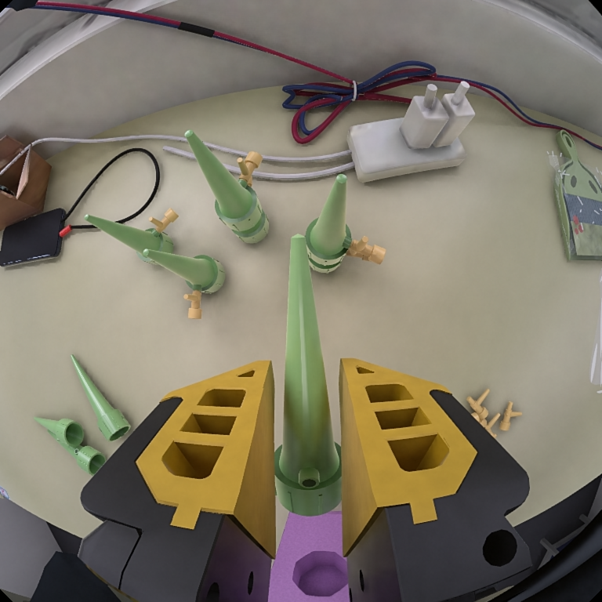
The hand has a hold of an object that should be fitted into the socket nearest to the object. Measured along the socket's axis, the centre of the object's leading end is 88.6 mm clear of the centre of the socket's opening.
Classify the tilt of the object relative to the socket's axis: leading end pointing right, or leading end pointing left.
Left
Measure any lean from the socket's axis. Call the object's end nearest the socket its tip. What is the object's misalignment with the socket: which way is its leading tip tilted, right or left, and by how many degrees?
Left, 3 degrees
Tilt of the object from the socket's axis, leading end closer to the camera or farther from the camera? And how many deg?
Farther, 3 degrees
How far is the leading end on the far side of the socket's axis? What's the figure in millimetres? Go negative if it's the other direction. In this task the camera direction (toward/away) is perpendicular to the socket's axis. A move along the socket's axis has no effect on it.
8
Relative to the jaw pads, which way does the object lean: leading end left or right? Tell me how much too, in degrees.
Right, 1 degree
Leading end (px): (310, 488)
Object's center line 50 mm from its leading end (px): (306, 402)
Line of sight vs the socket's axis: 21 degrees
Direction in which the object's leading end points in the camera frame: [0.04, 0.95, 0.30]
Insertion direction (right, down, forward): [0.10, 0.96, 0.25]
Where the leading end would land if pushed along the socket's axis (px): (321, 563)
